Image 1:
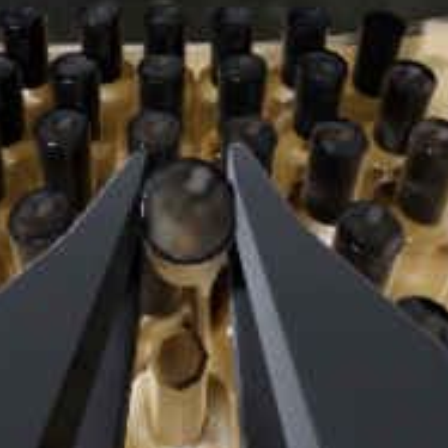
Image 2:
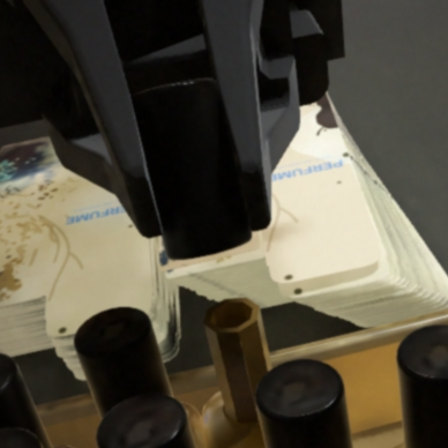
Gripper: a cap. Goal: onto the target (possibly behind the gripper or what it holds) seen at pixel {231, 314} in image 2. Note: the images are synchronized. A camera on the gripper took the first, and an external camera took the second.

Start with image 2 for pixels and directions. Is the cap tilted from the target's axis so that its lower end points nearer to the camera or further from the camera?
nearer
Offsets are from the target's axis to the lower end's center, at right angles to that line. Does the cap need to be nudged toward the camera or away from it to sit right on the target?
Away from it
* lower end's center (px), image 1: [187, 240]
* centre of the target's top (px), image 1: [178, 357]
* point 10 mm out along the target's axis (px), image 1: [178, 329]
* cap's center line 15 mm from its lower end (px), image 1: [187, 225]
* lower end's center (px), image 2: [210, 249]
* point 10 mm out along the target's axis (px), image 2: [222, 275]
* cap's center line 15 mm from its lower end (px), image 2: [190, 168]
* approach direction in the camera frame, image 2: [0.13, 0.84, 0.53]
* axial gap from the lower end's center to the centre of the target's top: 22.6 mm
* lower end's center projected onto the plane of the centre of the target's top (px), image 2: [233, 346]
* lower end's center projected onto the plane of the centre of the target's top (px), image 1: [185, 306]
